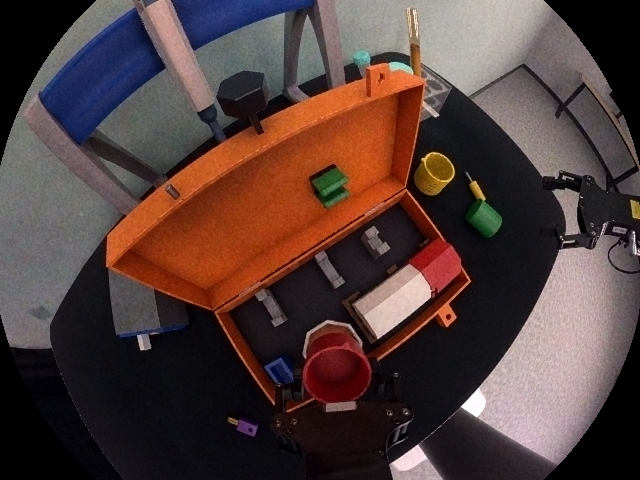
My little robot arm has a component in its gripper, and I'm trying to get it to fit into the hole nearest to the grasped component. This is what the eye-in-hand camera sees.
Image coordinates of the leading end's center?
(335, 359)
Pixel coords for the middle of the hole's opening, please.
(332, 349)
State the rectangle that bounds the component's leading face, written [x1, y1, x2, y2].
[306, 332, 363, 383]
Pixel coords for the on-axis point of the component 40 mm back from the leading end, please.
(337, 376)
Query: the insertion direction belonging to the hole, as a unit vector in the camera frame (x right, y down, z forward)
[0.02, 0.25, 0.97]
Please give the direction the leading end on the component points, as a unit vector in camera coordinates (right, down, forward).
[0.02, 0.14, 0.99]
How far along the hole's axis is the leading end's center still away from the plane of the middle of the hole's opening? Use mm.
Can't tell exactly from nearly end-on: probably 38 to 66 mm. A look from the side would settle it.
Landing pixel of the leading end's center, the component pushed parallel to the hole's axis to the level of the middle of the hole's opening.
(333, 349)
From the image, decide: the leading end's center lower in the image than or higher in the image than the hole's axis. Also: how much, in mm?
Lower, 0.5 mm
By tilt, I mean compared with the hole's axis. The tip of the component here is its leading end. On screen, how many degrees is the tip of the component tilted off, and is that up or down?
6°, up
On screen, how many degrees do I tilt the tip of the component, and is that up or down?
6°, down
